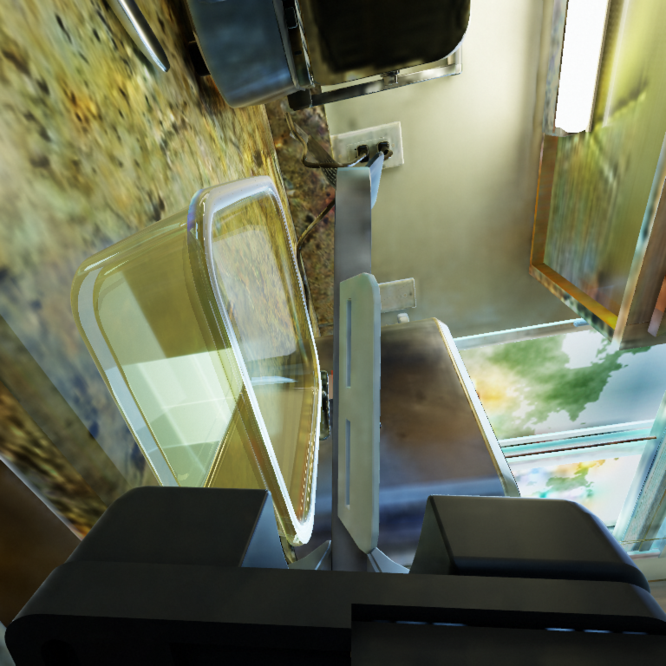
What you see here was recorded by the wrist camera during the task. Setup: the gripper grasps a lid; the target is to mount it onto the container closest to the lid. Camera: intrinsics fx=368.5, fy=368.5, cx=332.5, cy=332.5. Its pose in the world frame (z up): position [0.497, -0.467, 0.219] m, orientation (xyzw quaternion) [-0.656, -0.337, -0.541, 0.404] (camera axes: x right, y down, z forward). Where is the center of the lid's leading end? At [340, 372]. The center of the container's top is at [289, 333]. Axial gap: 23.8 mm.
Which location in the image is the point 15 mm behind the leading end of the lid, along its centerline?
[367, 372]

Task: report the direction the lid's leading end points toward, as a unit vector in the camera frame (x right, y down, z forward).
[-1.00, -0.01, 0.05]

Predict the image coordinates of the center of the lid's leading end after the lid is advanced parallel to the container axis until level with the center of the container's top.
[298, 378]

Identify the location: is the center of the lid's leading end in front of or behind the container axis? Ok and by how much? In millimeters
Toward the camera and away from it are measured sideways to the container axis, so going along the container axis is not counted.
Can't tell exactly from this view: probably between 3 mm behind and 15 mm behind. A closer look or another angle would help.

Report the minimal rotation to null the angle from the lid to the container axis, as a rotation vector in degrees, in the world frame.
[-2, -10, 0]

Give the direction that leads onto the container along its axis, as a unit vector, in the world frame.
[0.00, 0.00, -1.00]

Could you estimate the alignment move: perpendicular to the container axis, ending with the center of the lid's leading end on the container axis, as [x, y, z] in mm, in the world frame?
[-25.3, 6.6, 0.0]

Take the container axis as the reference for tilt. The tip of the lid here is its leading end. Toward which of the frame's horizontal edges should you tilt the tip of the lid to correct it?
Toward the bottom edge

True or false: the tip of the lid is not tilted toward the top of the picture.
False

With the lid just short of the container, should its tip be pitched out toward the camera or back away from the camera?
Back away from the camera

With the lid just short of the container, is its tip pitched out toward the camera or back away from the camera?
Out toward the camera

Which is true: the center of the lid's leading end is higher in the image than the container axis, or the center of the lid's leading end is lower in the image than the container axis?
Lower

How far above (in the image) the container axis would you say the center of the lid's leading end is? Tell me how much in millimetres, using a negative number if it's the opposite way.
-25

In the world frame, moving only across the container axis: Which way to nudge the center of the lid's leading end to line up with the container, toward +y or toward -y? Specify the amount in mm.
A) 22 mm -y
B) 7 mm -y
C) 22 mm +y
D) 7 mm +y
D
